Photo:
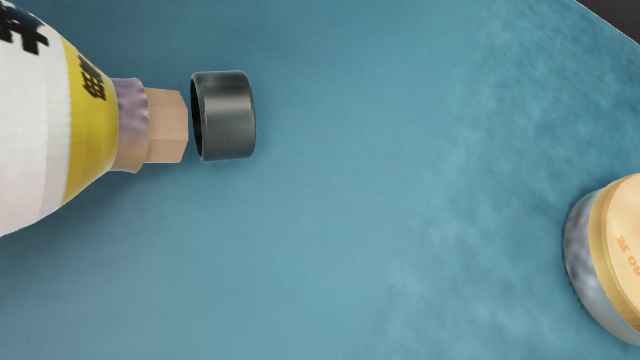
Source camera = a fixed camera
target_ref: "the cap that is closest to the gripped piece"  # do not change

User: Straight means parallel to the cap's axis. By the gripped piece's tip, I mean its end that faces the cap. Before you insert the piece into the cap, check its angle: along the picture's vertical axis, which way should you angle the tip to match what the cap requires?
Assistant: Up

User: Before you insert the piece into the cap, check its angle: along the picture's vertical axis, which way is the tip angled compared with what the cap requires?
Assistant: Down

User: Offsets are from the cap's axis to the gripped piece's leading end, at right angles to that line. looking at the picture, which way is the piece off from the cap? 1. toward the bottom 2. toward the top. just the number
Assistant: 1

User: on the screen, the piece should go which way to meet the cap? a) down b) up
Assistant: b

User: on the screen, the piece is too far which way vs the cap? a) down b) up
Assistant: a

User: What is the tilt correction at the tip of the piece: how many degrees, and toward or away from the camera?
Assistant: 18.3° toward the camera

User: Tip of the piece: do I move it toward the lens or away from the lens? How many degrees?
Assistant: Toward the lens, 18.3°
